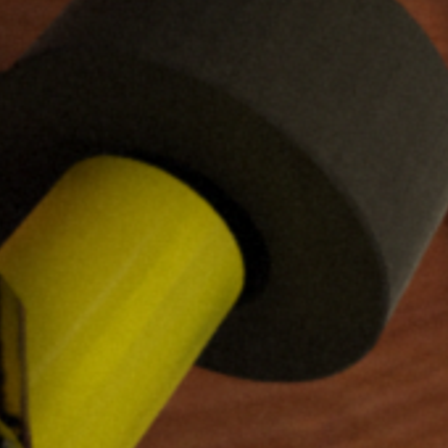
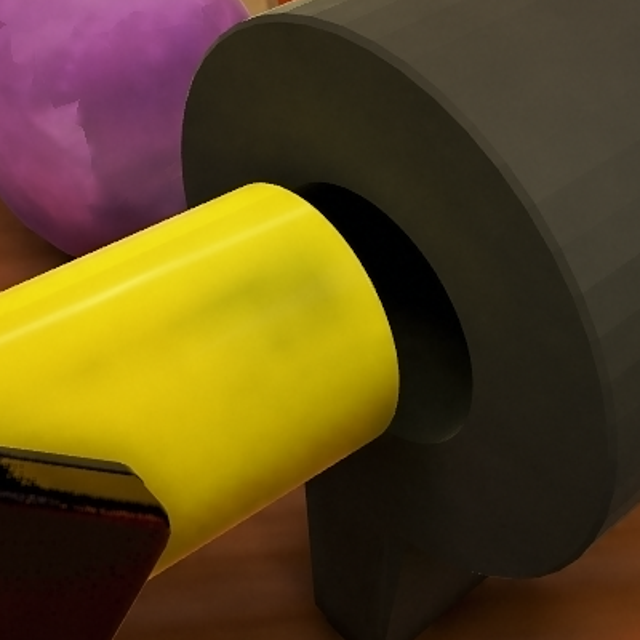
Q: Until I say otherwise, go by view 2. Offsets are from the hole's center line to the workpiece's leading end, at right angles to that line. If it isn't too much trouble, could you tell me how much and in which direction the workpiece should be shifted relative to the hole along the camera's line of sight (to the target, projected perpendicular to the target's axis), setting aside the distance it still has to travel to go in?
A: 1.4 mm toward the camera
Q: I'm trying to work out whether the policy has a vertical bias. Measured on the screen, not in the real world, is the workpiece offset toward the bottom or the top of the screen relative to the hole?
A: Top
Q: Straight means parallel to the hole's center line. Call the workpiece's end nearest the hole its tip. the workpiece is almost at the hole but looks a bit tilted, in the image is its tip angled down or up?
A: its tip is angled down.
